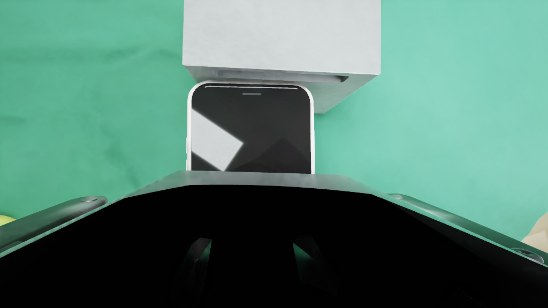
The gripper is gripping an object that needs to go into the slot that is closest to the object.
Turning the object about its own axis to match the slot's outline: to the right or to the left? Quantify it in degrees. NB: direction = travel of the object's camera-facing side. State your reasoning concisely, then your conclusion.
Across its leading end, its midline runs from (201, 81) to (300, 84)
Matched to the slot, that would run from (202, 82) to (300, 84)
So it's rolled about 1° to the right
Answer: Left, 1°
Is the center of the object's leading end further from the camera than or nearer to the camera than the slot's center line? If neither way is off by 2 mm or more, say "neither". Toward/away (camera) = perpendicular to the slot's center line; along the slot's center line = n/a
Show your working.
Leading end at (252, 83), slot at (281, 76)
Gap along the axis ≈ 1.2 mm
Pushed straight in, it lands at (252, 81)
Its miss has a component of 5.5 px further from the camera
Scale that way ≈ 0.58 px/mm
Offset = 5.5 / 0.58 = 9.5 mm
Answer: Further
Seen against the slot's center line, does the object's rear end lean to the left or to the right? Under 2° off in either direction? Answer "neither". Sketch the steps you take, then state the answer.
Leading end at (252, 83)
30 mm back along its center line: (252, 132)
If it were straight, that would be at (251, 132)
The difference has a component of 1.0 px to the right
At about 1.66 px/mm, that's 1.0 / 1.66 = 0.6 mm
Its rear end leans asin(0.6 / 30) = 1° that way, so its leading end points to the left
Answer: neither
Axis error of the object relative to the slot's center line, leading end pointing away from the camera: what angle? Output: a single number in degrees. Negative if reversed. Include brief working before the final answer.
If it were straight, the object would be seen about 72° from end-on
It's seen about 71° from end-on
Its rear end leans 72 - 71 = 1° nearer to the camera, so its leading end points further from the camera
Answer: 1
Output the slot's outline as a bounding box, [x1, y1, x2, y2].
[212, 69, 350, 83]
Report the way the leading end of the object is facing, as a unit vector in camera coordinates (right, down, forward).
[0.00, -1.00, 0.04]
